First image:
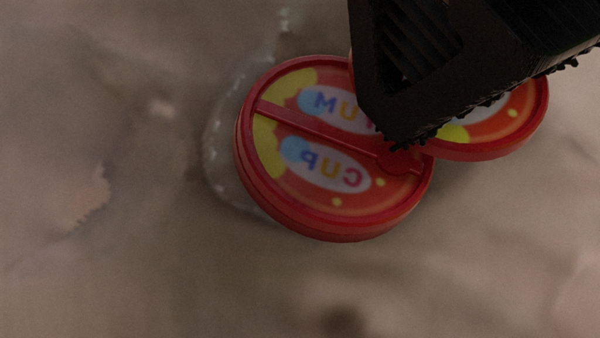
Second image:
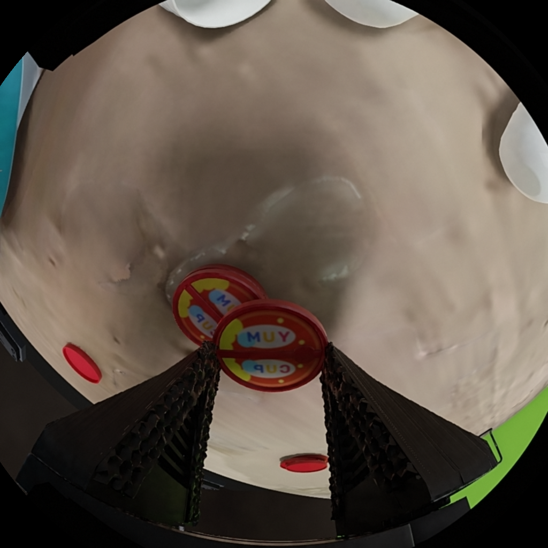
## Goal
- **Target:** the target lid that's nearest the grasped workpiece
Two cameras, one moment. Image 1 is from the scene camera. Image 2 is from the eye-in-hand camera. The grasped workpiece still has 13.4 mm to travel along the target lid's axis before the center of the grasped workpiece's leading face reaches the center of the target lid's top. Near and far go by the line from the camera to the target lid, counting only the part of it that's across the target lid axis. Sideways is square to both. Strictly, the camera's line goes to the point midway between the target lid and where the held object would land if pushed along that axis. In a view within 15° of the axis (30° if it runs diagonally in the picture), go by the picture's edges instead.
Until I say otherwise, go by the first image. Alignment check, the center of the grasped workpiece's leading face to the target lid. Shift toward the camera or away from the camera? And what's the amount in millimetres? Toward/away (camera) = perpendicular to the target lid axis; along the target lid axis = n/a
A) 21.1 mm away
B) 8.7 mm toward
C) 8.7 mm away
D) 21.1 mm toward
D
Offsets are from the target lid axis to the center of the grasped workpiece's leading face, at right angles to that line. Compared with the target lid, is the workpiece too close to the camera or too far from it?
Too far
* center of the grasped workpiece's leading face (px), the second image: x=270, y=349
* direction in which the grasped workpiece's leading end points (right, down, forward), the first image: [-0.20, 0.58, 0.79]
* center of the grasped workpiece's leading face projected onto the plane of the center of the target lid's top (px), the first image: x=428, y=109
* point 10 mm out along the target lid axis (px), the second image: x=212, y=332
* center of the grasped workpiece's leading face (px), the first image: x=446, y=79
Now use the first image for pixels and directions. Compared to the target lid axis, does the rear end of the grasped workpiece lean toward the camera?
no
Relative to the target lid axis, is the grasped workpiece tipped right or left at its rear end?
left
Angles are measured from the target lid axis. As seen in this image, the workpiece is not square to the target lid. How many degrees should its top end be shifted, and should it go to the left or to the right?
4.6 degrees, to the right
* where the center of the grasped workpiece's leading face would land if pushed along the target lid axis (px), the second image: x=272, y=329
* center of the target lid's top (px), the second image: x=218, y=319
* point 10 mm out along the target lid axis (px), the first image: x=352, y=113
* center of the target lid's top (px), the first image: x=340, y=135
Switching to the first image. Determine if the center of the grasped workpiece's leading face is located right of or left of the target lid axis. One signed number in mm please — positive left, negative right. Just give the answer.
-15.9
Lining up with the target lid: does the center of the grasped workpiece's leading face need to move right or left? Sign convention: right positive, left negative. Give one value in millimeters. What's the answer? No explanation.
-15.9
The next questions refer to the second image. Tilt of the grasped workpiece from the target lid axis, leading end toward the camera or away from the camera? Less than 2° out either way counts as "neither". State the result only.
away
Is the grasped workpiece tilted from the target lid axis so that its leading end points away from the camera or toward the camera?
away
